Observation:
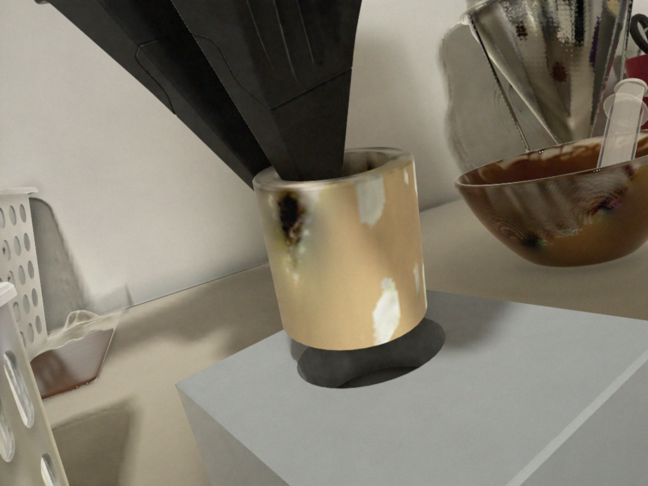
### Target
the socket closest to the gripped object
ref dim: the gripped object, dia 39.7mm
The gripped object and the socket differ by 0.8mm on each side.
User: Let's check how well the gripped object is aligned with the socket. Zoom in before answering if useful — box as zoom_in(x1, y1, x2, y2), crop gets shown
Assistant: zoom_in(180, 80, 580, 480)
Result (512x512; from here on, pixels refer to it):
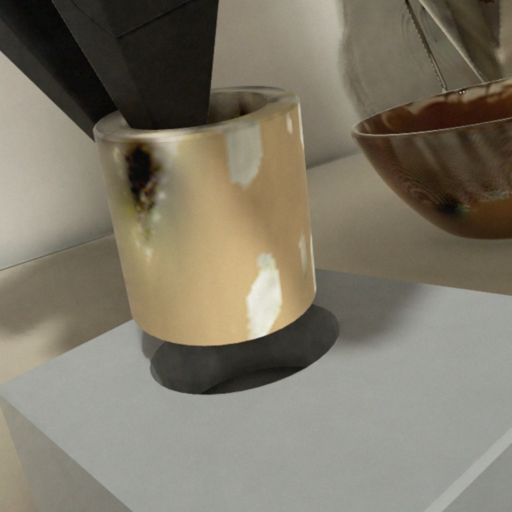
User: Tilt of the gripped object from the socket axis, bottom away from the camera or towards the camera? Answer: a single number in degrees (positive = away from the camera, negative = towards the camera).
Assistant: 9.3
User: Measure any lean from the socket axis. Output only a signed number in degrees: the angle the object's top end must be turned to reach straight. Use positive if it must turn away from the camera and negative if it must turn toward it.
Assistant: 9.3
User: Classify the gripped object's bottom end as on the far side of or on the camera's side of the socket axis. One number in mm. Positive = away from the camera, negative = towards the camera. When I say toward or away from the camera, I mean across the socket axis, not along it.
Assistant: 2.5
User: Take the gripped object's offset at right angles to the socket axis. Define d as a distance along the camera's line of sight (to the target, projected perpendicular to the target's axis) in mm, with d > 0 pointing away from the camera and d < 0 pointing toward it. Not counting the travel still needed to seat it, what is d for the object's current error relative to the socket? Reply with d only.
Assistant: 2.5
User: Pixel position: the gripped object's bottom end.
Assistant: [222, 292]
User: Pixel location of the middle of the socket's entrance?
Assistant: [242, 342]
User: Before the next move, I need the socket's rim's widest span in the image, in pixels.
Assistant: 195 px
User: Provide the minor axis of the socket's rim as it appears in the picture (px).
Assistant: 82 px
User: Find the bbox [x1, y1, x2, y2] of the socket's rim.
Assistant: [150, 301, 339, 394]
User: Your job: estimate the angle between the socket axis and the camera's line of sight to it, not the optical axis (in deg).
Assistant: 65.8 degrees
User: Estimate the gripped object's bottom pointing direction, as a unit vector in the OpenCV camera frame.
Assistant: [0.15, 0.92, 0.35]
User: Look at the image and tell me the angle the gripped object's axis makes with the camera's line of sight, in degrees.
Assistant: 61.3 degrees
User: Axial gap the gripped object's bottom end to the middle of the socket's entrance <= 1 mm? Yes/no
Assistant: no
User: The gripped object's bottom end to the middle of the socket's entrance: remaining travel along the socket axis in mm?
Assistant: 11.1 mm
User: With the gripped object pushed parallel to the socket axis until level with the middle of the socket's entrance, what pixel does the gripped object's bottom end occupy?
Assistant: [234, 339]
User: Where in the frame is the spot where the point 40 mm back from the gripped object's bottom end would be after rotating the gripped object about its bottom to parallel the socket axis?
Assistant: [173, 110]
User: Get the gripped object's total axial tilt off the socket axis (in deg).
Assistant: 11.0 degrees
